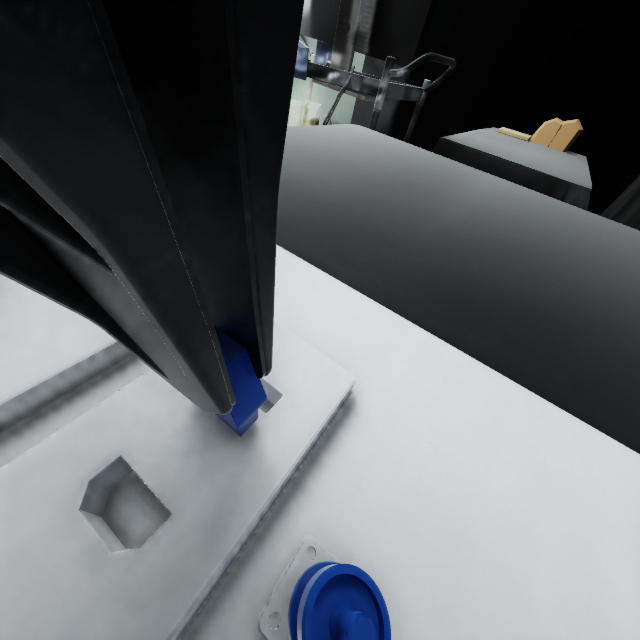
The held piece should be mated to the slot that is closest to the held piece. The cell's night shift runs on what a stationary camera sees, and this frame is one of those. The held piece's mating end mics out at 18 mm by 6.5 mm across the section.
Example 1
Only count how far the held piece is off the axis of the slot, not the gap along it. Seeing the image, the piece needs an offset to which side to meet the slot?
The right
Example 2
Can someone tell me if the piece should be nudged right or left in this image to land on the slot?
It should be nudged right.
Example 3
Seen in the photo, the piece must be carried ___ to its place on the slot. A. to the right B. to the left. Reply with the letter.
A
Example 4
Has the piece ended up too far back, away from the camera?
No
